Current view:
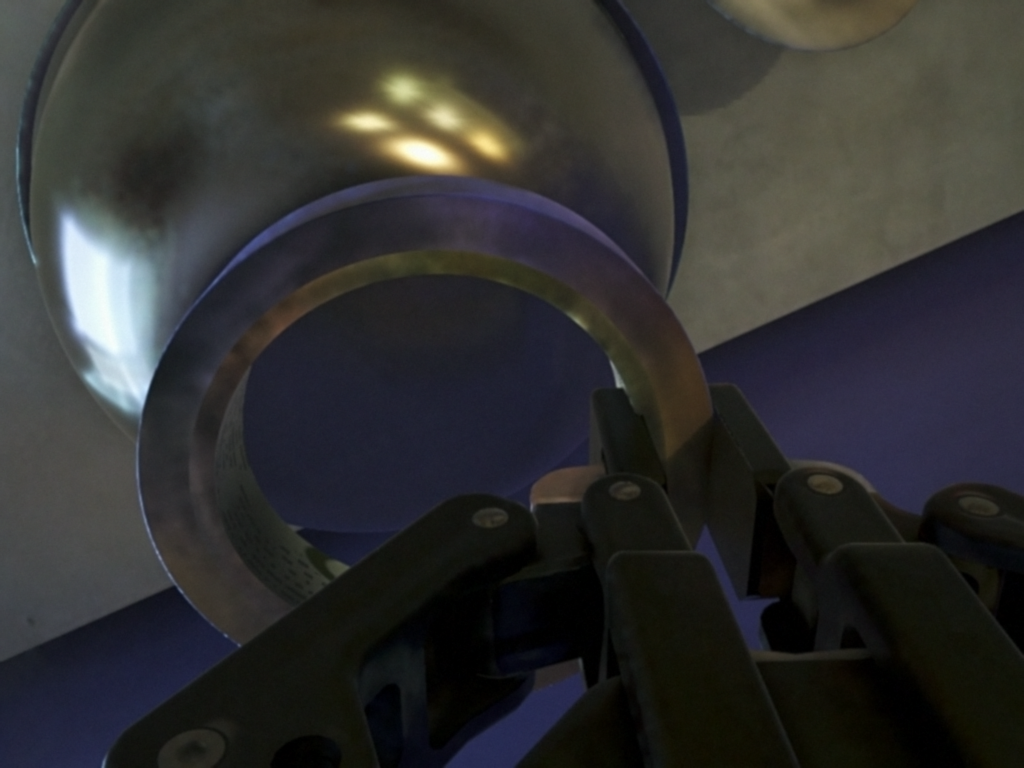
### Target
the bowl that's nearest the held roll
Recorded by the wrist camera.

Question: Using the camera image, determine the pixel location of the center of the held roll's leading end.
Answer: [433, 427]

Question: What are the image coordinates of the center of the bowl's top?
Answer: [360, 371]

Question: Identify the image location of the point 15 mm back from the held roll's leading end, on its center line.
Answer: [429, 461]

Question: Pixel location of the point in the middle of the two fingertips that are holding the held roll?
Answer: [661, 439]

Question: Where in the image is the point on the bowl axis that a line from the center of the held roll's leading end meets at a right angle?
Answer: [353, 492]

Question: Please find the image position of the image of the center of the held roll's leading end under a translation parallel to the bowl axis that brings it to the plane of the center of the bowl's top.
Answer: [426, 312]

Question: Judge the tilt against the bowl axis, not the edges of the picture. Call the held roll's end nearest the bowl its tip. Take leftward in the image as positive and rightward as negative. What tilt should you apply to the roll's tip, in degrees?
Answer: 5°

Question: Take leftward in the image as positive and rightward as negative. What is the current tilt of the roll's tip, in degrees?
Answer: -5°

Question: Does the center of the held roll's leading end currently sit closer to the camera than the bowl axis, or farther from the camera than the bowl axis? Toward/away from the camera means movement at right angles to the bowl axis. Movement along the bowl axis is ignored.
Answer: closer

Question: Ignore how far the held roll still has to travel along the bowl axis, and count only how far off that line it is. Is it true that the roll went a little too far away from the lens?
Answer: No

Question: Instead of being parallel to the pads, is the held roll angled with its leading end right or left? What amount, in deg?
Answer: 1 deg left

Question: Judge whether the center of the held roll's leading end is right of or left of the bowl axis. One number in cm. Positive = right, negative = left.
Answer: 1.52

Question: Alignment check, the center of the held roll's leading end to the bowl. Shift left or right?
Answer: left

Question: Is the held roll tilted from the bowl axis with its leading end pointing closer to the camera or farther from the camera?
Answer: farther

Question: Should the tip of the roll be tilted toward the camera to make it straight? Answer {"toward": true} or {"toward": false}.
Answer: {"toward": true}
